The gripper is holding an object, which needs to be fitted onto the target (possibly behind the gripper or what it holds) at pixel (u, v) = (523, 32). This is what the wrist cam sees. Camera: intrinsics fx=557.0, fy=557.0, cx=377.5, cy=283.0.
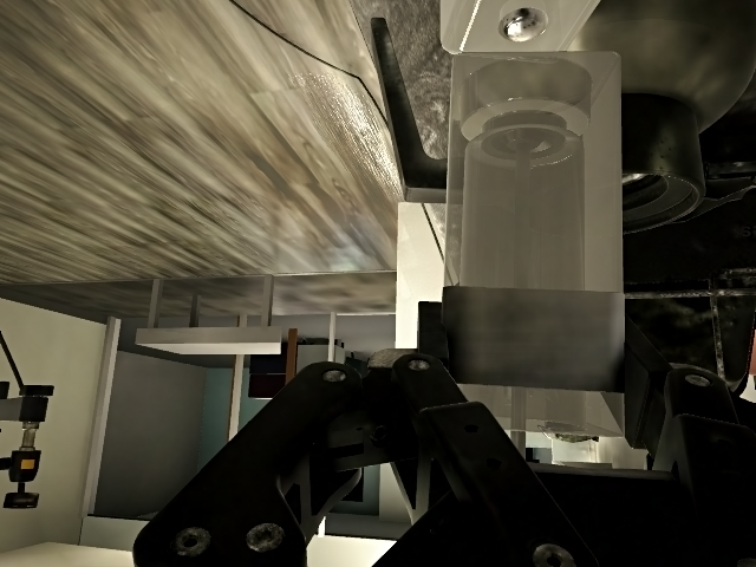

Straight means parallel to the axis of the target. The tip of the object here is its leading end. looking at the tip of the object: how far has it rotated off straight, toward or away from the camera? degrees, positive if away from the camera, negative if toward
-5°
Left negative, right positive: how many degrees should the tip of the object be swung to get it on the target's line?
-3°
